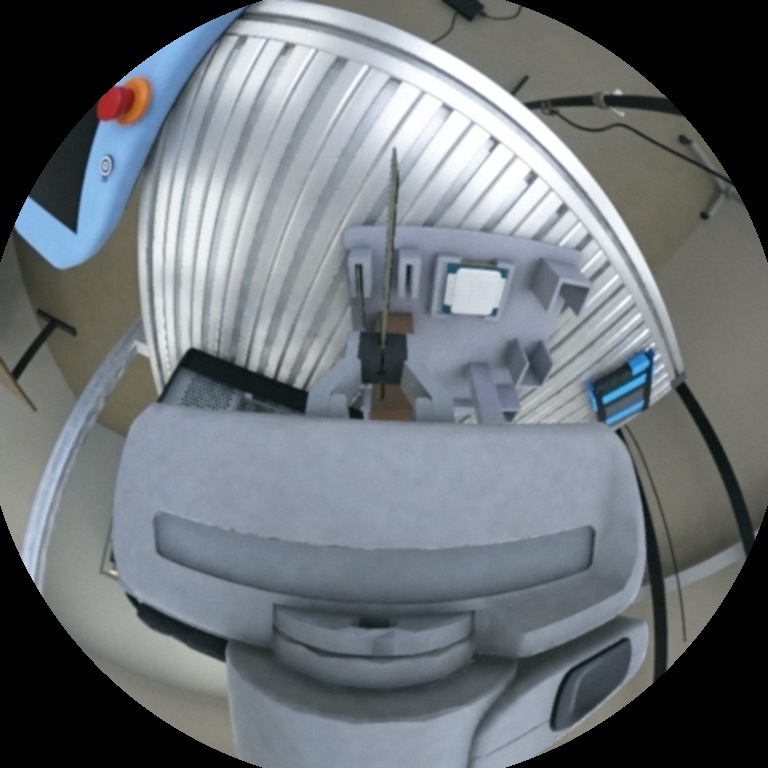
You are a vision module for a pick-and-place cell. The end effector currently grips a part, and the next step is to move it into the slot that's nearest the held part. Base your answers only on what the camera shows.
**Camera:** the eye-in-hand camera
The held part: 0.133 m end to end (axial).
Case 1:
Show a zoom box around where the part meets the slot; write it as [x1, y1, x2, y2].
[250, 170, 570, 490]
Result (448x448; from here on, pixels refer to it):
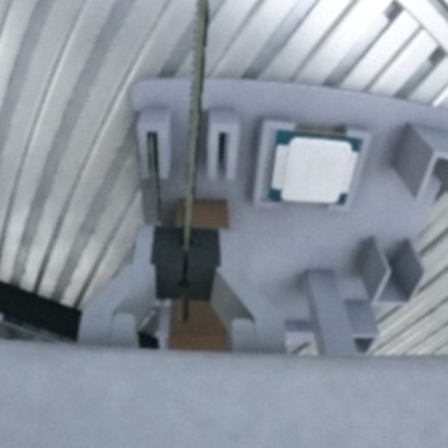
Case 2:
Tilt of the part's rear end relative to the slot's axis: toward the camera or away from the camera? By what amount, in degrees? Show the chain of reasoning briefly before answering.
If it were straight, the part would be seen about 39° from end-on
It's seen about 30° from end-on
Its rear end leans 39 - 30 = 9° toward the camera, so its leading end points away from the camera
Answer: 9° toward
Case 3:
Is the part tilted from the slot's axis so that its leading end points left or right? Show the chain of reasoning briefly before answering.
Leading end at (181, 311)
50 mm back along its center line: (185, 237)
If it were straight, that would be at (179, 221)
The difference has a component of 6.3 px right
At about 2.9 px/mm, that's 6.3 / 2.9 = 2.2 mm
Its rear end leans asin(2.2 / 50) = 3° that way, so its leading end points left
Answer: Left
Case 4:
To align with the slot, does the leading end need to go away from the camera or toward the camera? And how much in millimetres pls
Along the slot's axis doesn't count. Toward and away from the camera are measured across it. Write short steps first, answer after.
Leading end at (181, 311), slot at (186, 296)
Gap along the axis ≈ 9.8 mm
Pushed straight in, it lands at (181, 324)
Its miss has a component of 27.6 px toward the camera
Scale that way ≈ 1.62 px/mm
Offset = 27.6 / 1.62 = 17.0 mm
Answer: 17.0 mm away
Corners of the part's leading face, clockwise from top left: (181, 282), (183, 282), (181, 342), (178, 342)
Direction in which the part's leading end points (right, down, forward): [-0.04, 0.52, 0.85]
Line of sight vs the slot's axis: 41°
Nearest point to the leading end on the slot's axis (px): (185, 283)
